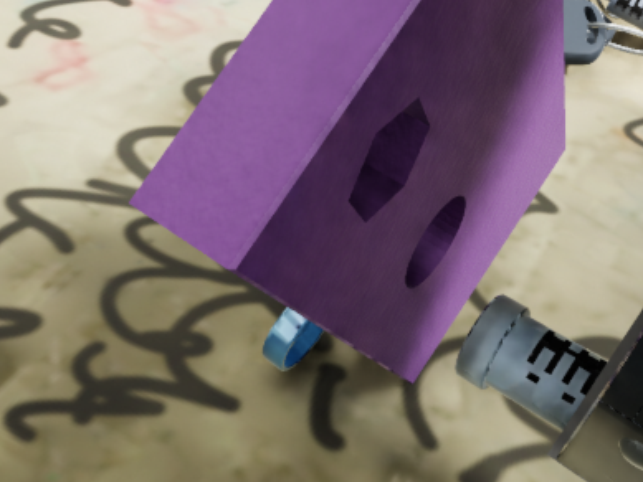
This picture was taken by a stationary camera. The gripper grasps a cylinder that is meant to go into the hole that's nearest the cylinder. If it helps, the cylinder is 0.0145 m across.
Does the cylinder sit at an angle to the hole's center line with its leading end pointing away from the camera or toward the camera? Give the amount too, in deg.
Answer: Away, 1.4°
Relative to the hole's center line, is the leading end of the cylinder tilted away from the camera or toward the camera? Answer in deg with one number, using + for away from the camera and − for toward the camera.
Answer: 1.4
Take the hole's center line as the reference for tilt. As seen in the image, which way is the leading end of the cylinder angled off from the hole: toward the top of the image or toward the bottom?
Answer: bottom
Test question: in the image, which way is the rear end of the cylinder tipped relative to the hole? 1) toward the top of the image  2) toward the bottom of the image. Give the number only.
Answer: 1
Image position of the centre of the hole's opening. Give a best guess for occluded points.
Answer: (436,242)
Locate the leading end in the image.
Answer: (479,333)
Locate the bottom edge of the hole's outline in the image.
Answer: (408,288)
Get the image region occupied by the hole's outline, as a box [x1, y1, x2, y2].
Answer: [405, 195, 465, 288]
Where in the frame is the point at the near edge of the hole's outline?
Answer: (423,232)
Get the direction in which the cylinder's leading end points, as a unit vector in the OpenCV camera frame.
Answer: [-0.82, -0.47, 0.33]
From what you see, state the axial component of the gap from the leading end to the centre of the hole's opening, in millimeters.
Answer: 14 mm
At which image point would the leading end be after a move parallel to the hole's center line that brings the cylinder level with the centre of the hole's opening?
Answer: (404,287)
